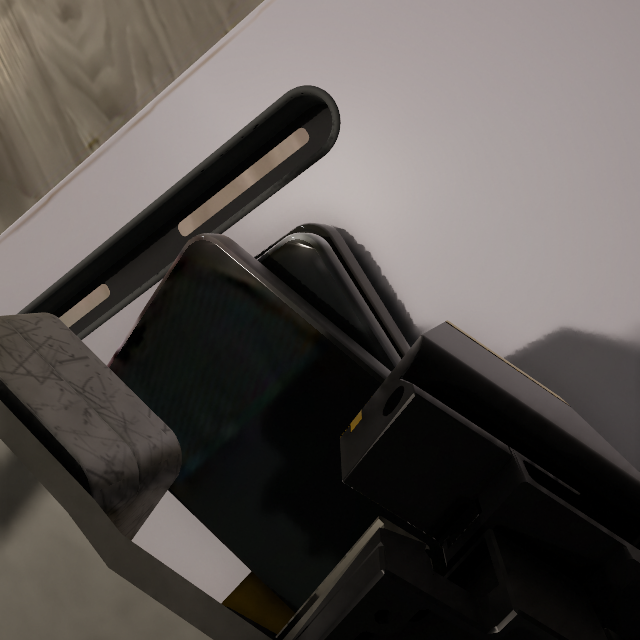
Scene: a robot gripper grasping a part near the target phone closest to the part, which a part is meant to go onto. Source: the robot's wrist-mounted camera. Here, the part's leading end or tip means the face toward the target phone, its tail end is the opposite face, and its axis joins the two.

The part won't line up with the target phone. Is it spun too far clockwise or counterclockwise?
It's spun 19° too far counterclockwise.
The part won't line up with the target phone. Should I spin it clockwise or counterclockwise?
Spin it 19° clockwise.
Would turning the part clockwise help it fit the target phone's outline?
Yes.
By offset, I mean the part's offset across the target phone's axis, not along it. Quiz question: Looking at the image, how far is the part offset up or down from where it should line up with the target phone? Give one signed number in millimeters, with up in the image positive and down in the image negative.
+5.4 mm
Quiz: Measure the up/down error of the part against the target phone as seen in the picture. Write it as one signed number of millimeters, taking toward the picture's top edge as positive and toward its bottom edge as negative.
+5.4 mm
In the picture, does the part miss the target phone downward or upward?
It misses upward in the picture.
